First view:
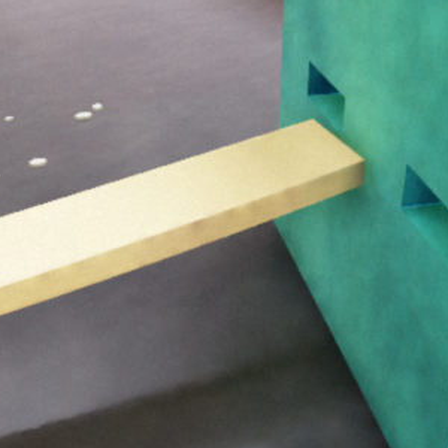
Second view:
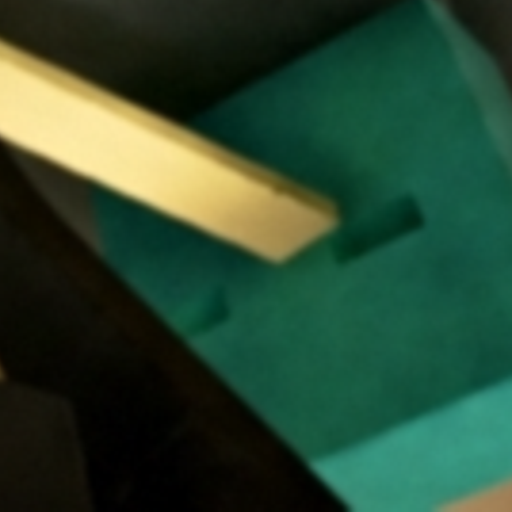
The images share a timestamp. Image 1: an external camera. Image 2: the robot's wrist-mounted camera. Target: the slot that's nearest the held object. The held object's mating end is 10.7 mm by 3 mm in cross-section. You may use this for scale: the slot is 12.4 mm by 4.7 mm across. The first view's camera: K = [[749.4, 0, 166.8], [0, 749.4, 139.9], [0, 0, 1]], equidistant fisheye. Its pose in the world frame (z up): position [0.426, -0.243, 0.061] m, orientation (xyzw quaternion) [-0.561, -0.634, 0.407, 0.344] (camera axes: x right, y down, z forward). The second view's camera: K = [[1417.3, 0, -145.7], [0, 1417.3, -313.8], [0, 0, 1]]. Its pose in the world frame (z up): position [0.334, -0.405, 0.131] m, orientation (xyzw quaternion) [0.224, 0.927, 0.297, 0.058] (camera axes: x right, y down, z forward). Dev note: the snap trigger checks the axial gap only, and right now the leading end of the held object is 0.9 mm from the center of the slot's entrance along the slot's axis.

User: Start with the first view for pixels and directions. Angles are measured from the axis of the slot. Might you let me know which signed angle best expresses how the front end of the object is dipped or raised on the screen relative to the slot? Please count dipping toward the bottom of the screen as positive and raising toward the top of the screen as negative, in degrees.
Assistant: -11°

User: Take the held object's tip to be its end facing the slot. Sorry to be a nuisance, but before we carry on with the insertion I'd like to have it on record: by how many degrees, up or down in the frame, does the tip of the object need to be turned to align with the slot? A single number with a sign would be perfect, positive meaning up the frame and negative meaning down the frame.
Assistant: -11°

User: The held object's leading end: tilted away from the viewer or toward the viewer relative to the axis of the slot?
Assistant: Away

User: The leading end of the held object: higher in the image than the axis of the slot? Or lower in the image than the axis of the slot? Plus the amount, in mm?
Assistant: Lower, 6.0 mm

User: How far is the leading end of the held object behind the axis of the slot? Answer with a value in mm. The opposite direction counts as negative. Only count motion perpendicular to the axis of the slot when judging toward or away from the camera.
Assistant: -6.1

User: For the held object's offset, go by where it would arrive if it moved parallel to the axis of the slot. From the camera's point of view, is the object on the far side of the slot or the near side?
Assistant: The near side

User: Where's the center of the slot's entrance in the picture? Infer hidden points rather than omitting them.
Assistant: (325, 96)

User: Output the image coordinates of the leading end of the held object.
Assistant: (340, 149)

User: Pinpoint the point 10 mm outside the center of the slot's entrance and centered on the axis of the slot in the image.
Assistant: (242, 103)

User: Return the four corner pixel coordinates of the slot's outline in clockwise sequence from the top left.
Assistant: (309, 60), (345, 98), (342, 137), (307, 96)

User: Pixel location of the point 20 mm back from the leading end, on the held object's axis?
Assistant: (174, 205)

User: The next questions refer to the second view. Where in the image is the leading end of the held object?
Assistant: (308, 233)

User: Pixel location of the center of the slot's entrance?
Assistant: (374, 229)

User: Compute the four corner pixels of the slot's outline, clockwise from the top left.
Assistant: (326, 233), (412, 191), (426, 224), (337, 267)

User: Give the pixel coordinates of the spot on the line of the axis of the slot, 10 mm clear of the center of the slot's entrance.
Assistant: (331, 194)

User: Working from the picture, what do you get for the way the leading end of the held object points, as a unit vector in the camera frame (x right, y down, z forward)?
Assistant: [0.85, 0.46, 0.24]

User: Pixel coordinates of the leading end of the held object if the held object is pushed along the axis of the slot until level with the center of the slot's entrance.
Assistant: (312, 236)

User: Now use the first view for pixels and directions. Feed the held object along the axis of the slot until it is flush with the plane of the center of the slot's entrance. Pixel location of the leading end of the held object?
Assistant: (347, 148)

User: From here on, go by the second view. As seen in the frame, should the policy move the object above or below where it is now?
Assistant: Above

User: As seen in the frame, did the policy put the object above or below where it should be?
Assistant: Below
